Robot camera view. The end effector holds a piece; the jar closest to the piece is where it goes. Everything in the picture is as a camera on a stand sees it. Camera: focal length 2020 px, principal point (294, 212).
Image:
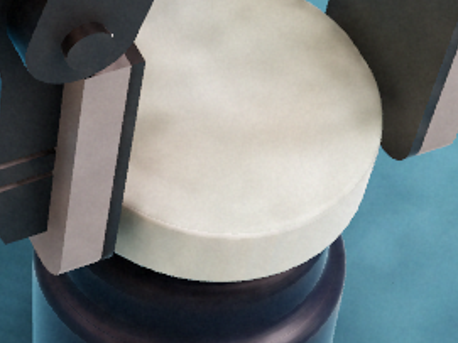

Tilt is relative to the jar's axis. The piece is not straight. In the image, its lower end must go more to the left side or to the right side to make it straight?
right
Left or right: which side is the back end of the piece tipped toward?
Right
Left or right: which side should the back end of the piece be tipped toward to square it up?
Left
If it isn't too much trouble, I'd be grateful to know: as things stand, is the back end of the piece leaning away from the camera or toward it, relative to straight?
Toward
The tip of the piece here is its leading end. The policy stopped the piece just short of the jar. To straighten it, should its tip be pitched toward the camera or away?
Its tip should be pitched toward the camera.
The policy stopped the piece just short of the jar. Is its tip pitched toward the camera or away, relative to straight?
Its tip is pitched away from the camera.
